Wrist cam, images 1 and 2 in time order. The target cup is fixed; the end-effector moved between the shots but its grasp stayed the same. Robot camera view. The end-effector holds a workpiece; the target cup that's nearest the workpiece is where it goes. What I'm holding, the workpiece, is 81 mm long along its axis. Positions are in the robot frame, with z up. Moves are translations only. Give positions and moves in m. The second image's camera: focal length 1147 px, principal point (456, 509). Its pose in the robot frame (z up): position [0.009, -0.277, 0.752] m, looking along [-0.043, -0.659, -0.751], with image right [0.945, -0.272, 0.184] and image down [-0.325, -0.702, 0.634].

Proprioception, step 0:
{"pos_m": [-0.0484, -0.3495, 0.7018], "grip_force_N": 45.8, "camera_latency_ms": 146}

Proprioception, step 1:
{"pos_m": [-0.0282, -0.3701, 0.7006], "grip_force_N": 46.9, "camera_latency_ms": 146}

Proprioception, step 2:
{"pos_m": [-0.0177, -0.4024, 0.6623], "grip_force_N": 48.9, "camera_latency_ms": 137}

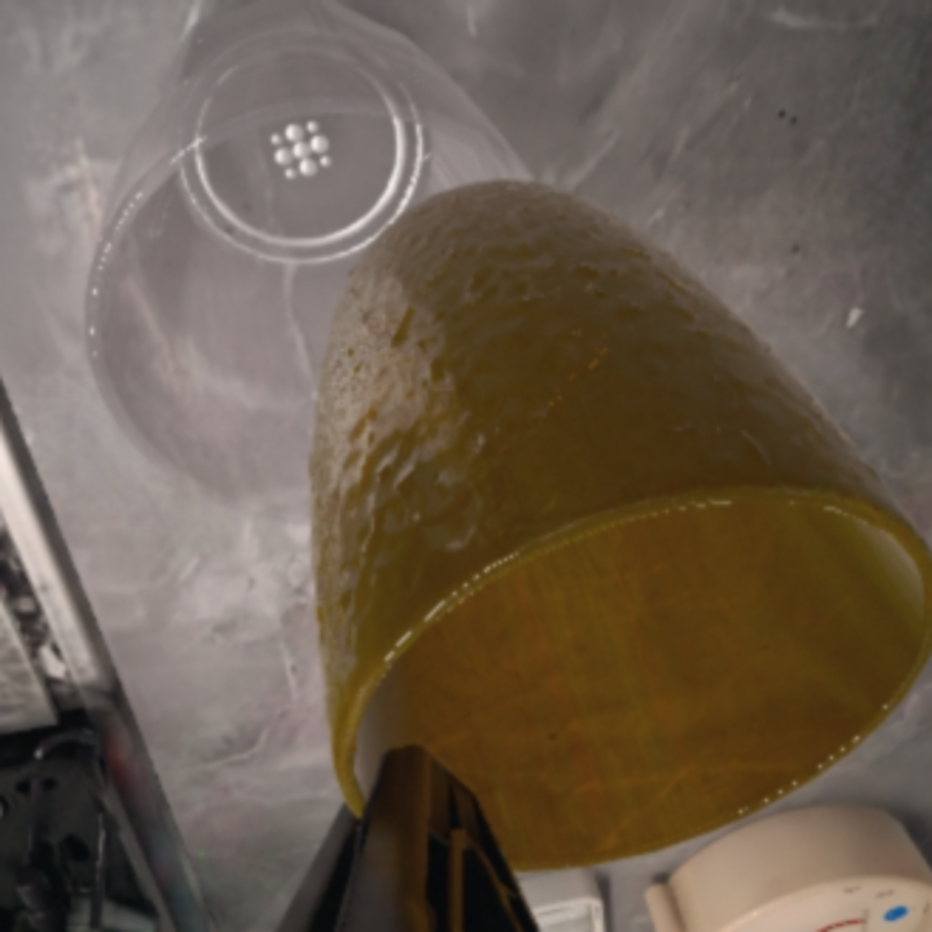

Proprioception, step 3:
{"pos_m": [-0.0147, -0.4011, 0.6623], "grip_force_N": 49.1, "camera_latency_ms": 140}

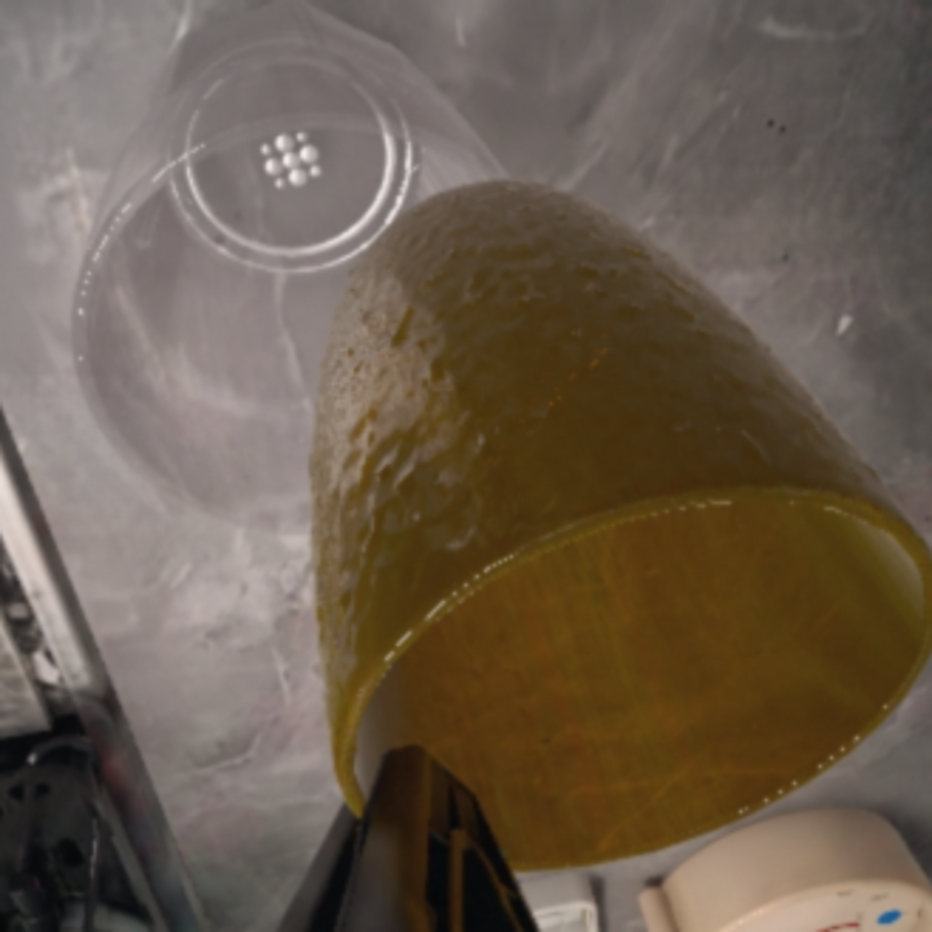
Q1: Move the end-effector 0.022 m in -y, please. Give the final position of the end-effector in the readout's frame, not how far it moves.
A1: [-0.0147, -0.4231, 0.6623]
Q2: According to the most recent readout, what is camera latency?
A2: 140 ms
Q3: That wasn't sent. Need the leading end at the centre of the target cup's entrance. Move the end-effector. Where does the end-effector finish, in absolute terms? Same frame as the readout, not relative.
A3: [-0.0422, -0.4033, 0.6554]
